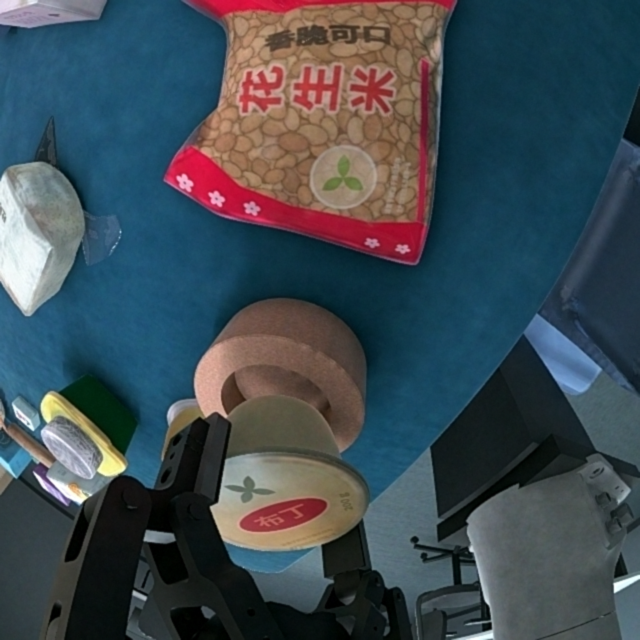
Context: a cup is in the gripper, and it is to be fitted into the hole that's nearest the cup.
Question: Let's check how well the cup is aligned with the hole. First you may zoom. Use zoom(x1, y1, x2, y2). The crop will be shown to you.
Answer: zoom(130, 330, 400, 600)
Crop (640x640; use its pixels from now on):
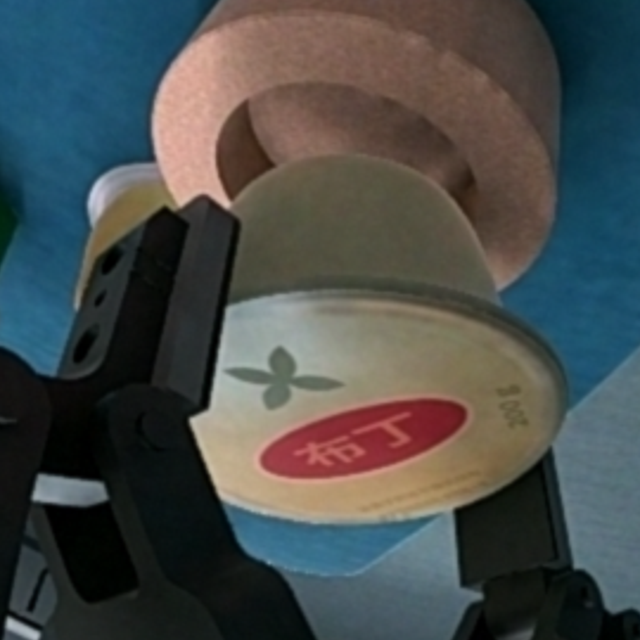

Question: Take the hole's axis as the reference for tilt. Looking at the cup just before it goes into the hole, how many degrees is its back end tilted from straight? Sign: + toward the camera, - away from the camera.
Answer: +9°

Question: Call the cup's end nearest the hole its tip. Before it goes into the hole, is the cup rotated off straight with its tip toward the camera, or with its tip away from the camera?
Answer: It's rotated with its tip away from the camera.

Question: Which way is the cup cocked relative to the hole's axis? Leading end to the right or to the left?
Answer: left
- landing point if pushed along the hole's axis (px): [358, 203]
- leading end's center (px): [344, 245]
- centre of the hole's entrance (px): [343, 191]
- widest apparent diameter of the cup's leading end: 240 px
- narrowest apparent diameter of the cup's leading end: 172 px
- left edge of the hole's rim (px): [215, 144]

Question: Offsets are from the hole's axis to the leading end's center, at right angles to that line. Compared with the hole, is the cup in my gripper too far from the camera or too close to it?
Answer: It's too far from the camera.

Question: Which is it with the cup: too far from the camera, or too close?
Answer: Too far from the camera, 2 mm.
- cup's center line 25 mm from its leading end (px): [346, 330]
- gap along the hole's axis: 13 mm
